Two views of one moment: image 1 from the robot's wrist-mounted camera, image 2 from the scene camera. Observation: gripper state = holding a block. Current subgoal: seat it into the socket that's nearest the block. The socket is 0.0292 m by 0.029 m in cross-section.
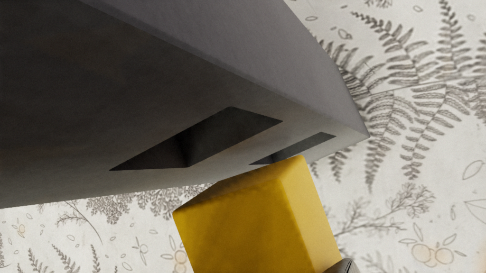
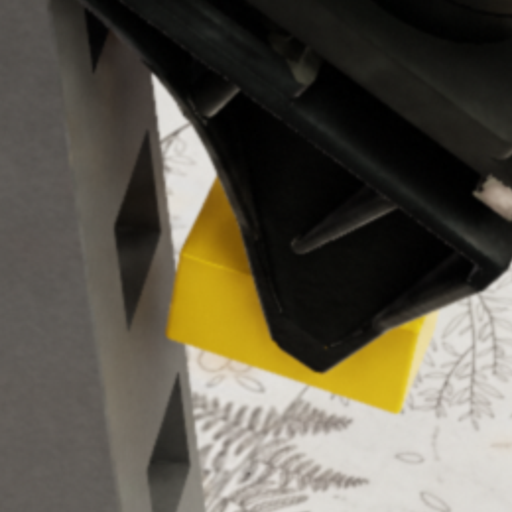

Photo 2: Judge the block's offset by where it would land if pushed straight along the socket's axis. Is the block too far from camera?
Yes
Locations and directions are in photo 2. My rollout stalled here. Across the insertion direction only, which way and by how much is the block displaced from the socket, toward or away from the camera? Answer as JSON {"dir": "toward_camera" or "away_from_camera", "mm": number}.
{"dir": "away_from_camera", "mm": 6.6}
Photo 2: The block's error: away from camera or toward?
Away from the camera.
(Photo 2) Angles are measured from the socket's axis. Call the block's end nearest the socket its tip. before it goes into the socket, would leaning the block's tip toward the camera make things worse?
yes
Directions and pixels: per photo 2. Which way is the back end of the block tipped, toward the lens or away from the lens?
Away from the lens
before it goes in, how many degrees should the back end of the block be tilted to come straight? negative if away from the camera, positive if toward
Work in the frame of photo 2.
+4.8°
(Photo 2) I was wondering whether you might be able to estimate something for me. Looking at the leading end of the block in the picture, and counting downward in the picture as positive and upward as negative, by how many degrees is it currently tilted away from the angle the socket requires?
-12.6°
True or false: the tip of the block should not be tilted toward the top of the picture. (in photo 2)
True
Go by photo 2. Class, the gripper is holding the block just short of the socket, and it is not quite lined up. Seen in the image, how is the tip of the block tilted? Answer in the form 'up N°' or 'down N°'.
up 12.6°
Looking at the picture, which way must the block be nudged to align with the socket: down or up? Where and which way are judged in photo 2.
Up
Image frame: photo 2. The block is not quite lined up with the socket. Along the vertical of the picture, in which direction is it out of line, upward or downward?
Downward
